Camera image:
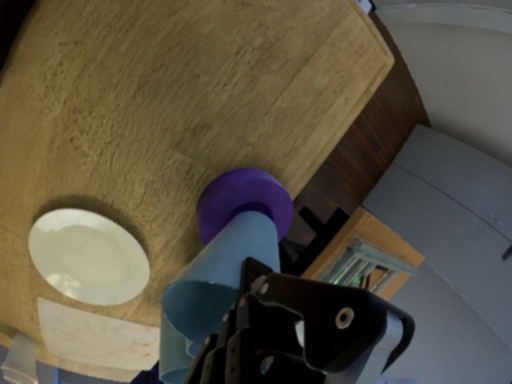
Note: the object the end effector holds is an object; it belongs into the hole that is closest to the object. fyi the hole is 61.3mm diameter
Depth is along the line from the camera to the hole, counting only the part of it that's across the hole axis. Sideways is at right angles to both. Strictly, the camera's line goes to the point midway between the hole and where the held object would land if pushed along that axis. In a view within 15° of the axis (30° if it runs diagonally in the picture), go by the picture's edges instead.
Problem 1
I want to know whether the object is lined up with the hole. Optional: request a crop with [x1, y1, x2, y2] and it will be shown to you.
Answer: [180, 110, 410, 340]
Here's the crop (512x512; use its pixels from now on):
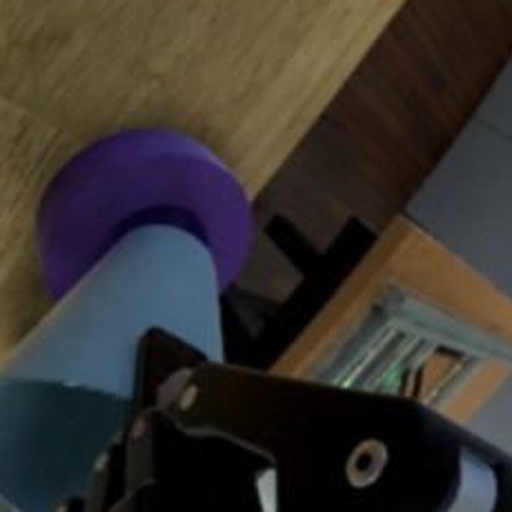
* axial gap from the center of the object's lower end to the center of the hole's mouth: 13.5 mm
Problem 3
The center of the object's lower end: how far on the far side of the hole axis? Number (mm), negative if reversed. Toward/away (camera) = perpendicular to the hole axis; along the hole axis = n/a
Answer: -0.2
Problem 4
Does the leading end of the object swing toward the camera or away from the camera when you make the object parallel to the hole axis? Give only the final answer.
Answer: toward
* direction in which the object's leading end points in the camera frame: [0.17, -0.36, 0.91]
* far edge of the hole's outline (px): [174, 291]
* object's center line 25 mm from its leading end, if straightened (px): [181, 303]
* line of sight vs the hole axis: 42 deg
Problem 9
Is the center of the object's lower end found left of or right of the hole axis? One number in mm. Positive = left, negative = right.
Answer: -0.2
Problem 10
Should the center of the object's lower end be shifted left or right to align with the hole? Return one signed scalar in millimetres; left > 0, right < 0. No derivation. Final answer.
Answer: 0.2
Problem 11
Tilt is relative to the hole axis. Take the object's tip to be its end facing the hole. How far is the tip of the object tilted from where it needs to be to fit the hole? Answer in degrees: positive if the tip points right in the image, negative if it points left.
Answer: +24°
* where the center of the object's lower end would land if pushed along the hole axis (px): [154, 254]
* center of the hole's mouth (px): [154, 255]
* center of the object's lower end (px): [163, 270]
